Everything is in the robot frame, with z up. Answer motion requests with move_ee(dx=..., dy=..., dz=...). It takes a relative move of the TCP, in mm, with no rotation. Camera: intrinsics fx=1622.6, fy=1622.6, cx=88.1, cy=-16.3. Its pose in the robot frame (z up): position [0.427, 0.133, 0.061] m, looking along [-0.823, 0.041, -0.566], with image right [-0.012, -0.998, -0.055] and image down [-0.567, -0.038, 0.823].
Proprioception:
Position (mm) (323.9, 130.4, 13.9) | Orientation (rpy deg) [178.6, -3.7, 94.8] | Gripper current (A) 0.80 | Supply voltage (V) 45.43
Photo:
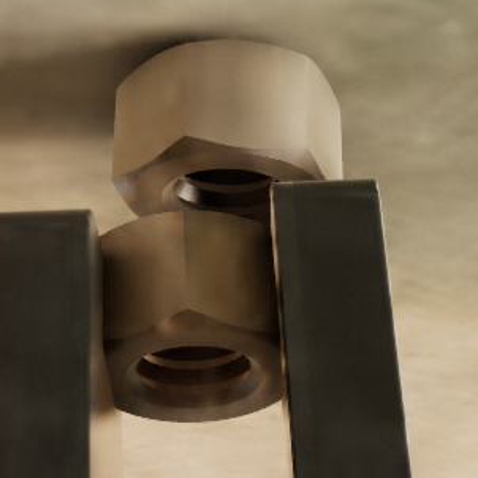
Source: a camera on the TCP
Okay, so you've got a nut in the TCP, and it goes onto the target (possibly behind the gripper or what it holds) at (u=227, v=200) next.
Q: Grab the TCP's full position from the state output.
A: (323.9, 130.4, 13.9)

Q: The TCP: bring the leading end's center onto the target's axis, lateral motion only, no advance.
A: move_ee(dx=3.6, dy=-2.5, dz=0.0)
